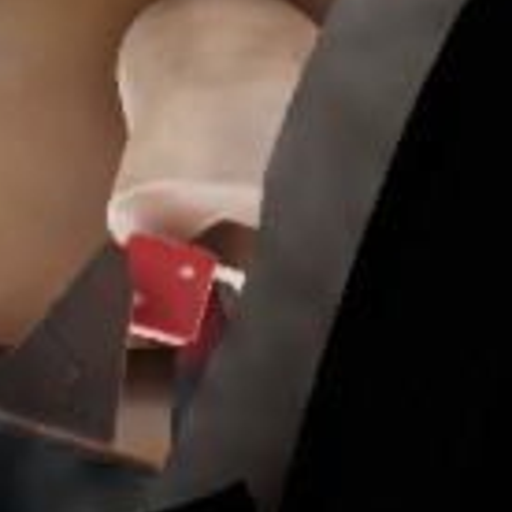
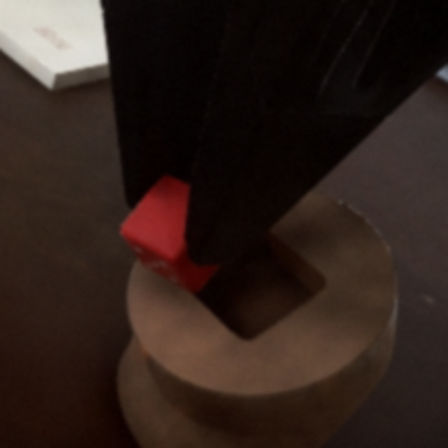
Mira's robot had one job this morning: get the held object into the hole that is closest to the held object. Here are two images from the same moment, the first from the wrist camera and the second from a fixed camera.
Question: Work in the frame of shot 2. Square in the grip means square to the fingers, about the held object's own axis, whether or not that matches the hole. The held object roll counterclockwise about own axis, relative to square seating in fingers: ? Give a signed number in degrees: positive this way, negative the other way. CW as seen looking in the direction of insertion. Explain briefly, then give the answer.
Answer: Across its leading end, its midline runs from (168, 282) to (214, 224)
Square in the fingers, that would run from (163, 278) to (219, 227)
So it's rolled about 11° counterclockwise
Answer: 11
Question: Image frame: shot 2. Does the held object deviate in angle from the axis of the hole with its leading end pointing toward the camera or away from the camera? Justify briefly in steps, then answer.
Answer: Leading end at (191, 253)
10 mm back along its center line: (174, 226)
If it were straight, that would be at (182, 218)
The difference has a component of 4.5 px toward the camera
At about 4.15 px/mm, that's 4.5 / 4.15 = 1.1 mm
Its back end leans asin(1.1 / 10) = 6° that way, so its leading end points away from the camera
Answer: away
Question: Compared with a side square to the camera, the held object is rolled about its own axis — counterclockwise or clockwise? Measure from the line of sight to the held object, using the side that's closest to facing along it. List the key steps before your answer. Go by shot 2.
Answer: Across its leading end, its midline runs from (168, 282) to (214, 224)
Square to the camera, that would run from (159, 272) to (224, 233)
So it's rolled about 25° counterclockwise
Answer: counterclockwise
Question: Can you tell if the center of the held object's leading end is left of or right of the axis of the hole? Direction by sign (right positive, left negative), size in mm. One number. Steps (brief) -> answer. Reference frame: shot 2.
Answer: Leading end at (191, 253), hole at (253, 281)
Gap along the axis ≈ 1.7 mm
Pushed straight in, it lands at (193, 258)
Its miss has a component of 53.9 px left
Scale that way ≈ 5.56 px/mm
Offset = 53.9 / 5.56 = 9.7 mm
Answer: -9.7
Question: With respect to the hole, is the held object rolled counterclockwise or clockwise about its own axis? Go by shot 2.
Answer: counterclockwise
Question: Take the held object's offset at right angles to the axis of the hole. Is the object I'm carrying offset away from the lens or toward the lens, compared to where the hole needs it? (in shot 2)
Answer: It's offset away from the lens.
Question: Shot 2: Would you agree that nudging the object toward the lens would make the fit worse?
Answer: No
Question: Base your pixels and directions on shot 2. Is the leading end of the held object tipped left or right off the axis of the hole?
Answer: right
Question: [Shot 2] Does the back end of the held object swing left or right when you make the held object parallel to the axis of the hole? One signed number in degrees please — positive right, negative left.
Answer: 9
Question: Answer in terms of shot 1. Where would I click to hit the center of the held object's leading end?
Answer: (170, 246)
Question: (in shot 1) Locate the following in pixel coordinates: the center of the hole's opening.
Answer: (253, 253)
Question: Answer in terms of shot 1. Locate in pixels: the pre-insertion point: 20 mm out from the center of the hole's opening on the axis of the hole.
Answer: (227, 376)
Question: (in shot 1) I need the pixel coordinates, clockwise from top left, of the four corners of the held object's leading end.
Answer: (129, 226), (220, 253), (206, 264), (124, 240)
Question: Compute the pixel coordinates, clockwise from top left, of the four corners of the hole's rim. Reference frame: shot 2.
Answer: (179, 281), (260, 224), (333, 282), (245, 345)
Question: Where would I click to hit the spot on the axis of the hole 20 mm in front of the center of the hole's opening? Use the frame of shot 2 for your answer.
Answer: (240, 209)
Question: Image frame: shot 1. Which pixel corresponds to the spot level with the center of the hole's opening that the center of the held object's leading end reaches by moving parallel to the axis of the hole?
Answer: (172, 236)
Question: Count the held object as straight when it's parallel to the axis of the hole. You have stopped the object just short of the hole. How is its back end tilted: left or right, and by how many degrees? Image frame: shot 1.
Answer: Left, 3°
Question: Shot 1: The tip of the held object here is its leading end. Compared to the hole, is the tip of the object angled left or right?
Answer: Right.
